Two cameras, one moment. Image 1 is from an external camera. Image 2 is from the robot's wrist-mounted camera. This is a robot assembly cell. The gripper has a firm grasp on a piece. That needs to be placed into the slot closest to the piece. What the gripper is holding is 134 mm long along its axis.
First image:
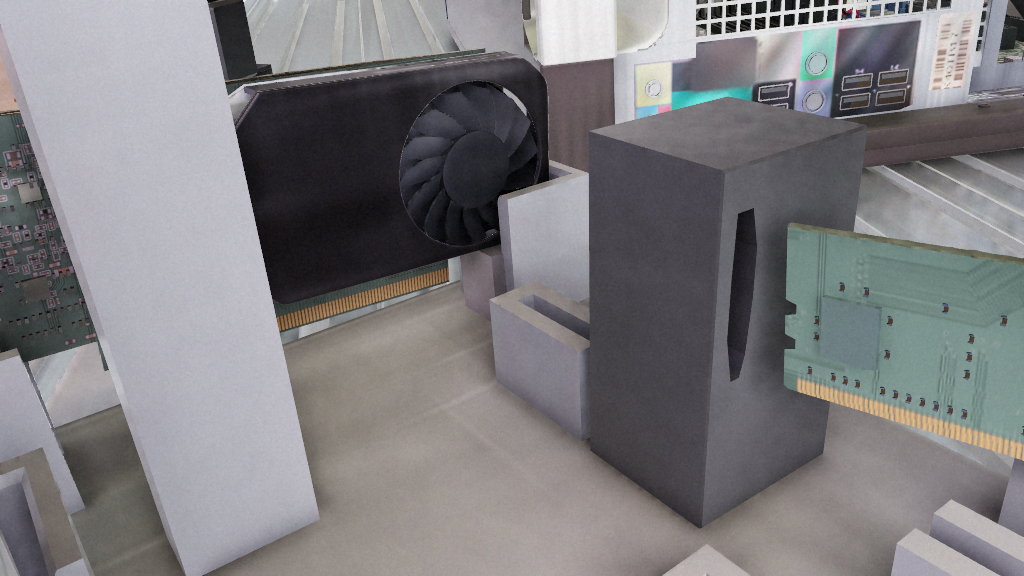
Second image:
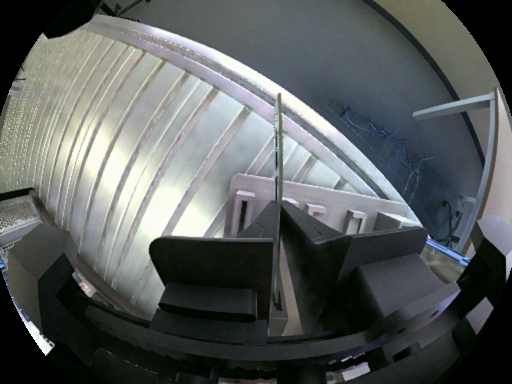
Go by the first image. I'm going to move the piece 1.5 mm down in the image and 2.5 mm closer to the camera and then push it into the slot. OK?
Not yet. Tilt the piece's tail end 9 degrees down in the image and 6 degrees closer to the camera, pivoting on its leading end. Then make that move, and push it straight in.
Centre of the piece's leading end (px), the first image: [786, 308]
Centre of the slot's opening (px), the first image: [741, 298]
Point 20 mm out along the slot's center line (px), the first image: [839, 340]
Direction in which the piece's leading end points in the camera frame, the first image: [-0.71, -0.20, 0.67]
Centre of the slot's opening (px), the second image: [276, 296]
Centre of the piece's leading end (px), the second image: [275, 289]
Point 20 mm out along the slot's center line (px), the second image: [282, 277]
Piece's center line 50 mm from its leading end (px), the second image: [277, 233]
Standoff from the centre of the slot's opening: 7.4 mm
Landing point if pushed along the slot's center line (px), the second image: [273, 296]
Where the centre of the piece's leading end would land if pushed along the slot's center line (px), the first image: [752, 294]
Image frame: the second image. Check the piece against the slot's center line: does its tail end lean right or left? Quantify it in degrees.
Left, 9 degrees
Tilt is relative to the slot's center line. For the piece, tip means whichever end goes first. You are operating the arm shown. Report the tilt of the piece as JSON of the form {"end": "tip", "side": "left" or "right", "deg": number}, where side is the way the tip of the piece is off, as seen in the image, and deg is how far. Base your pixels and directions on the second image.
{"end": "tip", "side": "right", "deg": 9}
